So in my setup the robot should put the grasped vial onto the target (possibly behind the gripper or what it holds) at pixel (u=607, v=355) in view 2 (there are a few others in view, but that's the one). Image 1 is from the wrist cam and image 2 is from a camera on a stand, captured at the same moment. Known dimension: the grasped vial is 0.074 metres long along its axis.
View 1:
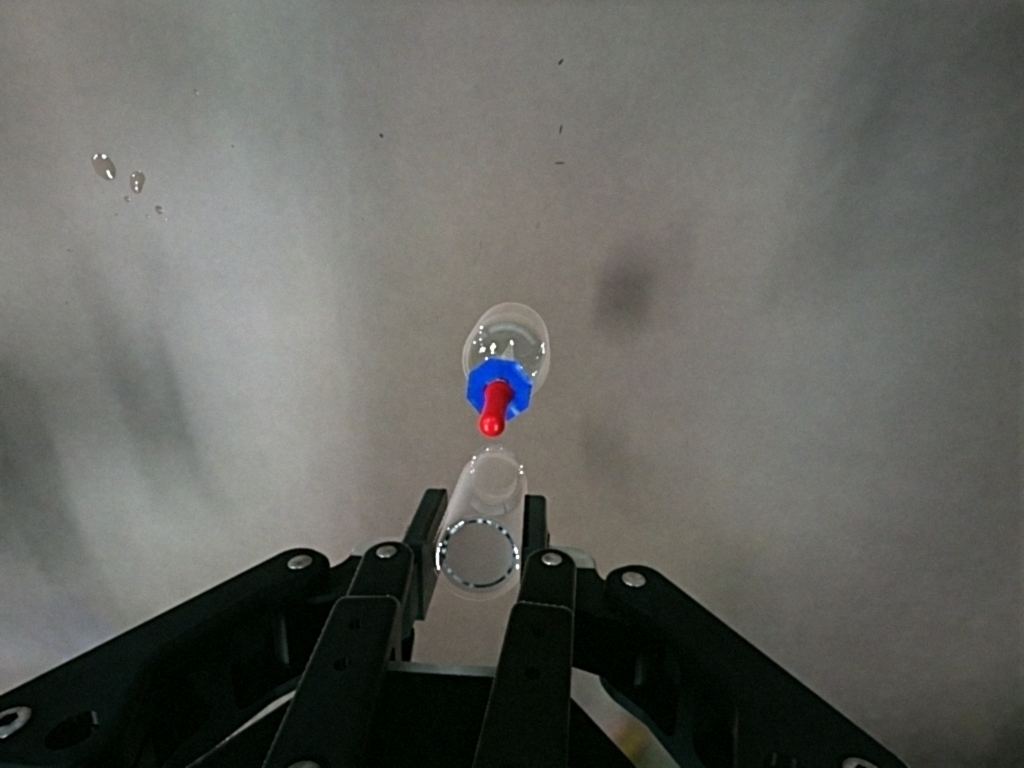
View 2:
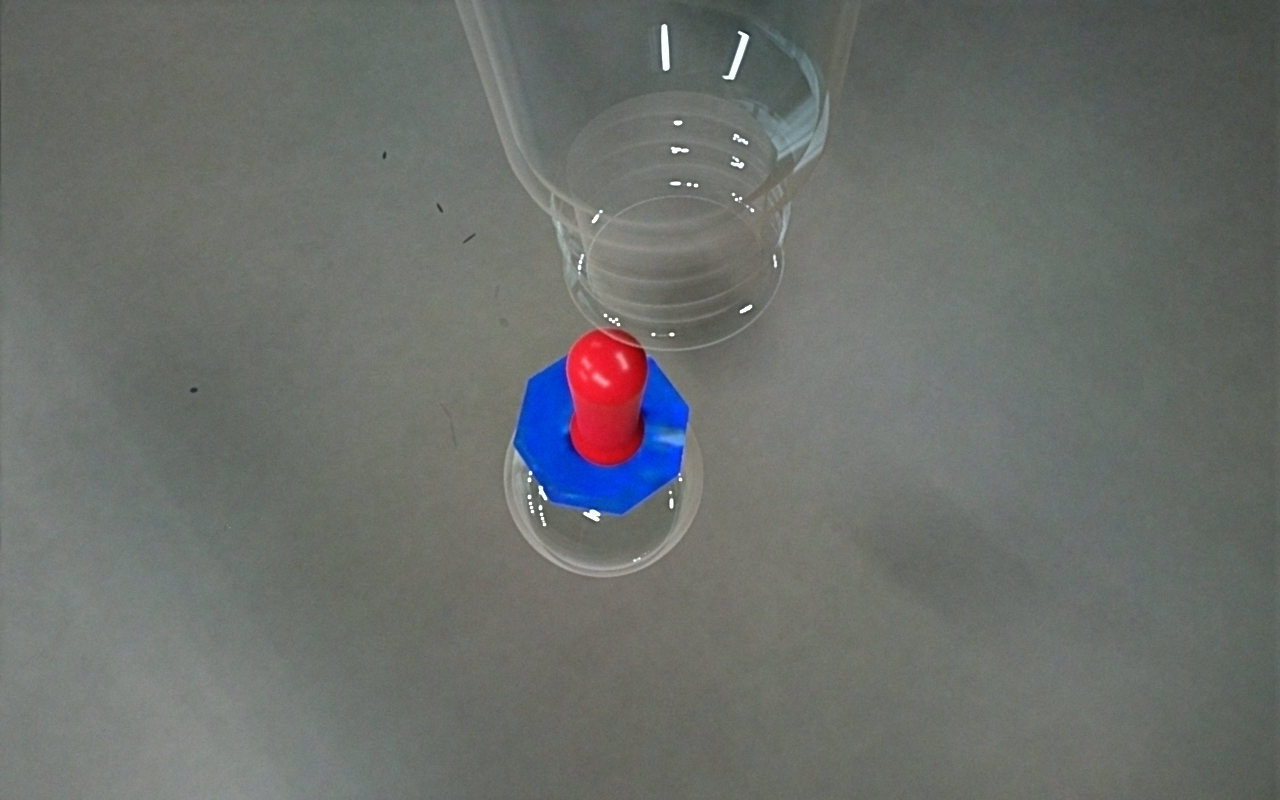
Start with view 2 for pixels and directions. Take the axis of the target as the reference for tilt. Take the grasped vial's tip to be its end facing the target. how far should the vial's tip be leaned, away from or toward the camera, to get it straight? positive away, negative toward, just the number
+10°
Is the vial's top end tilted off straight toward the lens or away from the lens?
Away from the lens, 10 degrees.
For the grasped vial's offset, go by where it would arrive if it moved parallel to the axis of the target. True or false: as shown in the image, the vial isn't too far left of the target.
True
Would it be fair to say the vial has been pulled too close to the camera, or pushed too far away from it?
pushed
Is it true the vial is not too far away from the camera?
No
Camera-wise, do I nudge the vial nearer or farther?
nearer
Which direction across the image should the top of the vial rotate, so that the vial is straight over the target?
Right
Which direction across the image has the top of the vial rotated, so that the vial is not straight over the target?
Left
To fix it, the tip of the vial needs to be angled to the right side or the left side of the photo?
It needs to be angled to the left side.
